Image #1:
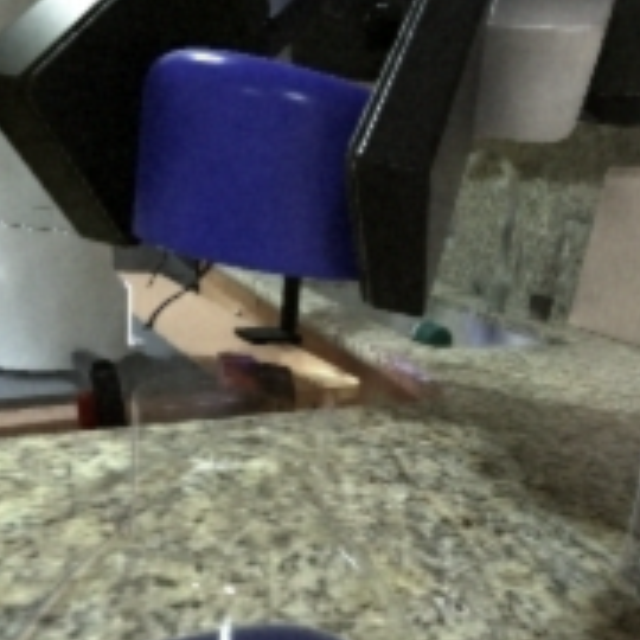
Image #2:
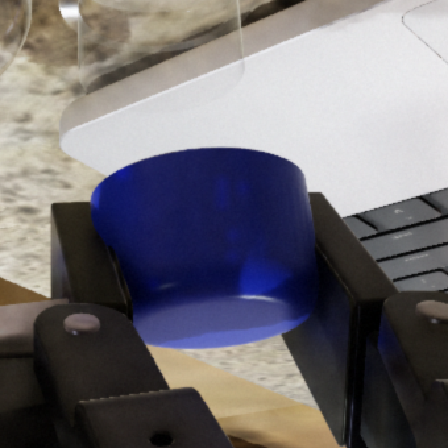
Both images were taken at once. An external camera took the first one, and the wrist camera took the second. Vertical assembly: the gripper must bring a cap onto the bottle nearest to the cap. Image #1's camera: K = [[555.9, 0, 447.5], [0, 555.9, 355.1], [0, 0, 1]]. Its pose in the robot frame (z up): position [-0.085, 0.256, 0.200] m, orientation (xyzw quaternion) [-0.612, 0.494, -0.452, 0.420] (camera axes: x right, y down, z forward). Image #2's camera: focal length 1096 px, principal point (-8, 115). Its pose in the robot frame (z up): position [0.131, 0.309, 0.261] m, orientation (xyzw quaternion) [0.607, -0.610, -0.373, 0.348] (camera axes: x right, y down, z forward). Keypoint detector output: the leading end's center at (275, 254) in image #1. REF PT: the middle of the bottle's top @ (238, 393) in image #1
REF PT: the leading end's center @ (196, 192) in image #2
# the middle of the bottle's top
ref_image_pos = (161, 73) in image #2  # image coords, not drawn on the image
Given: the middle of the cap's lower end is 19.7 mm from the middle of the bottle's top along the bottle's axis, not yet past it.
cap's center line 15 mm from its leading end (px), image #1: (290, 129)
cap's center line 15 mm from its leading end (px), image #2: (208, 290)
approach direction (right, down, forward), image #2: [0.03, -0.88, 0.48]
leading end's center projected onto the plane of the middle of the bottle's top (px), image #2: (188, 77)
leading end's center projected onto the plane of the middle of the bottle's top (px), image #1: (266, 401)

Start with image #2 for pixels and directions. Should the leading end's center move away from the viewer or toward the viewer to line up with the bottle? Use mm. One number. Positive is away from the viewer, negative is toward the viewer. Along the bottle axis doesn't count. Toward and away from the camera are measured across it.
-2

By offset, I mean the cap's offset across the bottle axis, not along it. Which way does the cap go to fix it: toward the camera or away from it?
Toward the camera, 2 mm.

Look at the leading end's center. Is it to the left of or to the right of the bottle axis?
right

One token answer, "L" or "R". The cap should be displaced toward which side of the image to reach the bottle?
L

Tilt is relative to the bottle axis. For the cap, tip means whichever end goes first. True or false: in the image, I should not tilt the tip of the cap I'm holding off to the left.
True

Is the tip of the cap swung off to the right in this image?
No.

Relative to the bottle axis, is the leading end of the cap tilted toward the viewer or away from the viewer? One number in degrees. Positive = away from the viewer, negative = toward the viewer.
-1
